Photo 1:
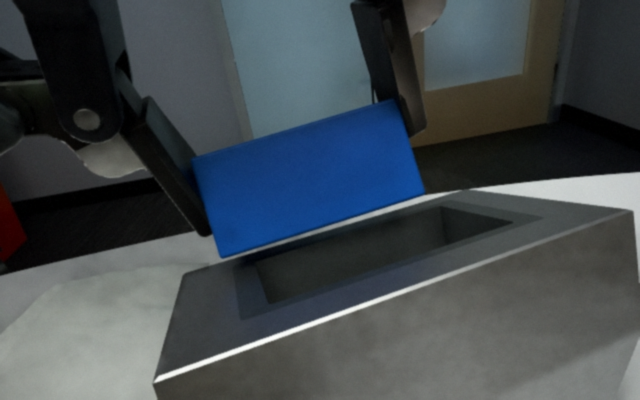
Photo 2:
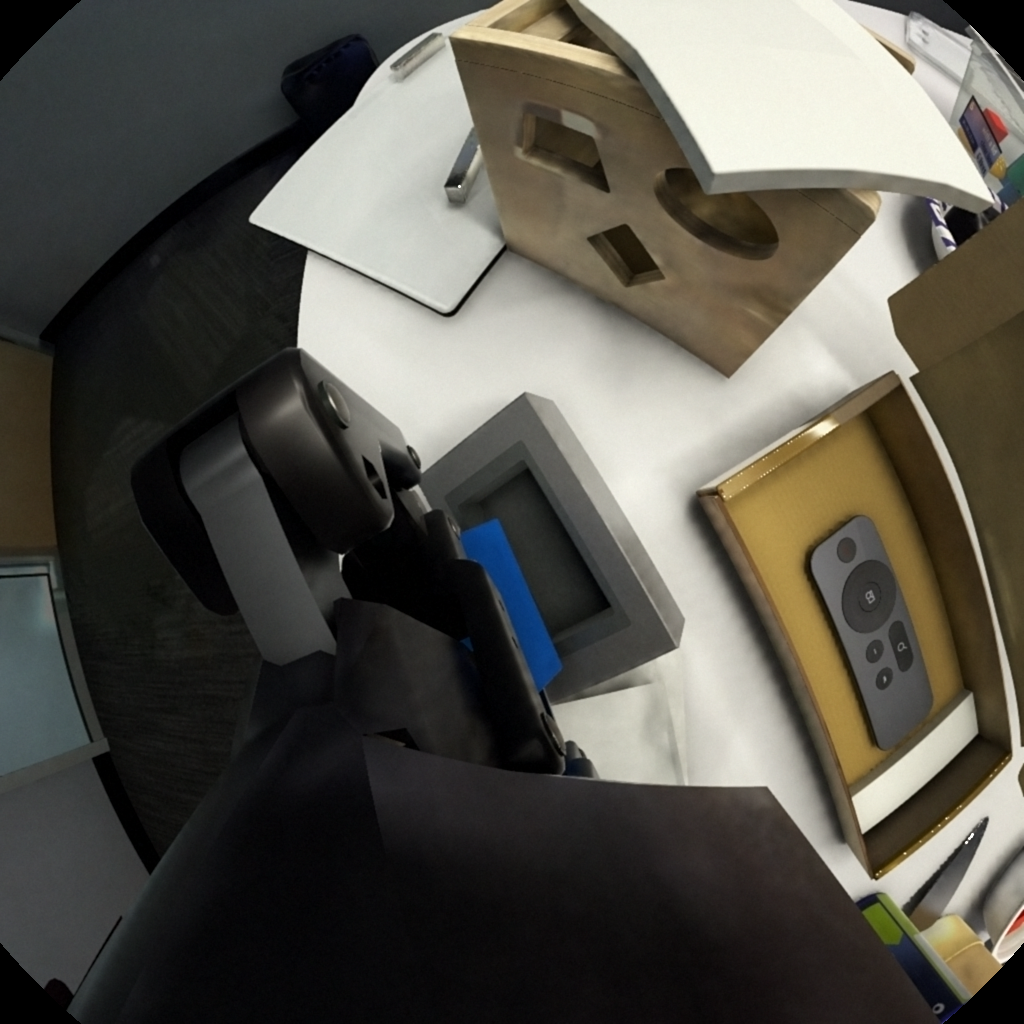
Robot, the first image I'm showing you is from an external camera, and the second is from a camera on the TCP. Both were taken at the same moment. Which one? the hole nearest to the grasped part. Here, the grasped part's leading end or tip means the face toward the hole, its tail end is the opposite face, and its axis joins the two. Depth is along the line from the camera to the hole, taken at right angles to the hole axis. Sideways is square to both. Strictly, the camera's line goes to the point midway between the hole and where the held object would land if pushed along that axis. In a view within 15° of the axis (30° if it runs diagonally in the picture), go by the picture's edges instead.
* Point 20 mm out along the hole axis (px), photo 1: (358, 172)
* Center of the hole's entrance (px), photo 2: (532, 557)
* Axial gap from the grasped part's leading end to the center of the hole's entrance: 4.9 mm
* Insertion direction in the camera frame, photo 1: [0.22, 0.96, 0.17]
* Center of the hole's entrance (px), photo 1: (373, 244)
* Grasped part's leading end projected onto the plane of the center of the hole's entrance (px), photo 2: (507, 599)
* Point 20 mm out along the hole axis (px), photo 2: (509, 570)
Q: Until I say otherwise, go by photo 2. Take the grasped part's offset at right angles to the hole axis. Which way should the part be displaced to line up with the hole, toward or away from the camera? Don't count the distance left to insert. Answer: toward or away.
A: toward
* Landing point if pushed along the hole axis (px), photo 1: (325, 239)
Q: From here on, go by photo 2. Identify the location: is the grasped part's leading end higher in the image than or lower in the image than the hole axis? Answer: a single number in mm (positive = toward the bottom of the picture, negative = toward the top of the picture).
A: 8.3
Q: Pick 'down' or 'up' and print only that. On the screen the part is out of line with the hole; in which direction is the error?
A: down
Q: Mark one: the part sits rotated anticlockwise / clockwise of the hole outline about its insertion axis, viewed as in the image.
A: clockwise
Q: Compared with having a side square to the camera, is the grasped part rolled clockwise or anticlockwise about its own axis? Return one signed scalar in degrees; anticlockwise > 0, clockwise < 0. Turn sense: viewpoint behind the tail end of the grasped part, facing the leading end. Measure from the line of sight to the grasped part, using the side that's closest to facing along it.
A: -15
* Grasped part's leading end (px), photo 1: (322, 224)
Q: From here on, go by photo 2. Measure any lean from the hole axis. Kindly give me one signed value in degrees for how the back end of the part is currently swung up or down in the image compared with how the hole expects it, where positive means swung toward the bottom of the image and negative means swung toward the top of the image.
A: +2°
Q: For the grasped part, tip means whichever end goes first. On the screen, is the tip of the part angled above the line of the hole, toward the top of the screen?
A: Yes
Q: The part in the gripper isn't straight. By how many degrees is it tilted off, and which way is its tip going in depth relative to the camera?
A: 11°, tip toward the camera
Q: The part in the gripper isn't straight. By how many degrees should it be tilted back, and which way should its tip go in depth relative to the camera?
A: 11°, tip away from the camera
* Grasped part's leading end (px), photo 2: (502, 602)
